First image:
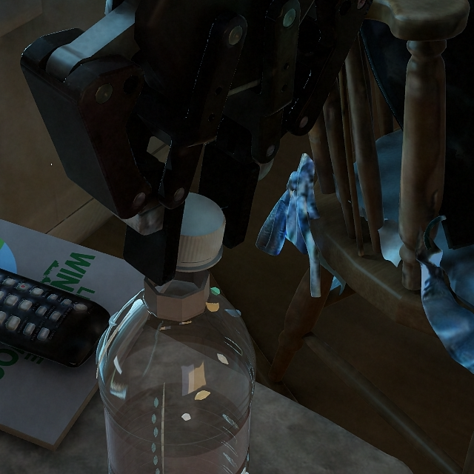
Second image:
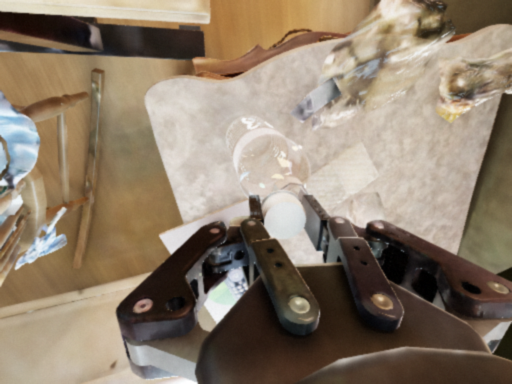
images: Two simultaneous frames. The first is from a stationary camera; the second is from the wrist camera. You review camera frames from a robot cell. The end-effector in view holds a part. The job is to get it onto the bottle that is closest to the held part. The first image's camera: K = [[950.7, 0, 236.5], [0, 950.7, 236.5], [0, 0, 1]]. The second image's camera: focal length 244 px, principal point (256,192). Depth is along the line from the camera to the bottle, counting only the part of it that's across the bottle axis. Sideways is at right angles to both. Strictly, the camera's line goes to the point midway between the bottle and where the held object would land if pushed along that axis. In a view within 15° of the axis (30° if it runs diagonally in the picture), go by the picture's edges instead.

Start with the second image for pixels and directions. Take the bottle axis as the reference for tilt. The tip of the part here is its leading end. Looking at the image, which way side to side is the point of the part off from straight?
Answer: Right

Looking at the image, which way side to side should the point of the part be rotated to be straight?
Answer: Left

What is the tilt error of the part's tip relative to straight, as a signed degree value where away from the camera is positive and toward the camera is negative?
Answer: +7°

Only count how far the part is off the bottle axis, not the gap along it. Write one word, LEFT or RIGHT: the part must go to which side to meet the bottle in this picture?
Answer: RIGHT

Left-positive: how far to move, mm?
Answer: -11.3 mm

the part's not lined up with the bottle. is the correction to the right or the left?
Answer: to the right
